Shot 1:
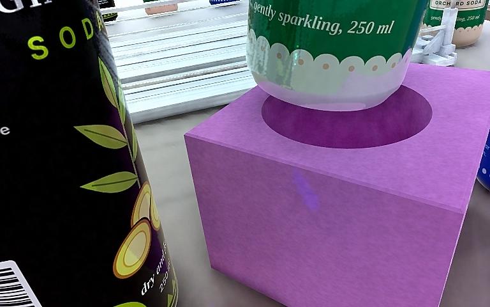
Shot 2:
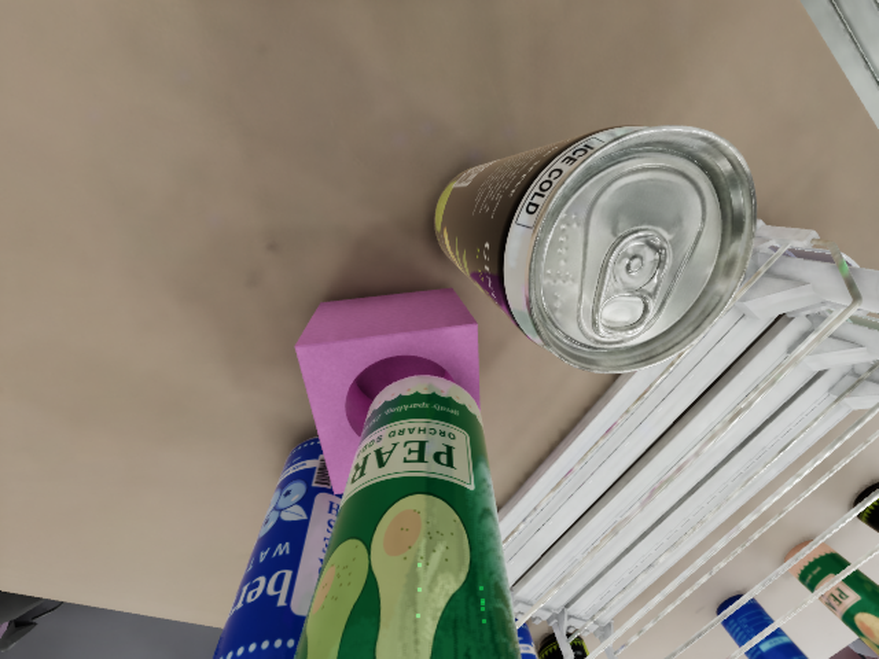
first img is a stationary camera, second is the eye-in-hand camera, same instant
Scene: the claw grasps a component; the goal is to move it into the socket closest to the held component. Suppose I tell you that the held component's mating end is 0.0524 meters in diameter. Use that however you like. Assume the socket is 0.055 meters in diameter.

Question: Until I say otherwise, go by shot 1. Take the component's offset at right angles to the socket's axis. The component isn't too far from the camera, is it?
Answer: Yes, it is.

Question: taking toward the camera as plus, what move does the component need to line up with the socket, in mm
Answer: +6.0 mm

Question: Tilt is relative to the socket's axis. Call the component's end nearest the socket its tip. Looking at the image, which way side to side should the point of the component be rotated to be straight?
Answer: Right

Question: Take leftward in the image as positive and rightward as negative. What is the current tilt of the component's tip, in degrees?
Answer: 9°

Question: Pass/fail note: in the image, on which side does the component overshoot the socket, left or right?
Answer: Left

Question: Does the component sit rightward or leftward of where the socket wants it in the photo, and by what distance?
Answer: Leftward, 7.8 mm
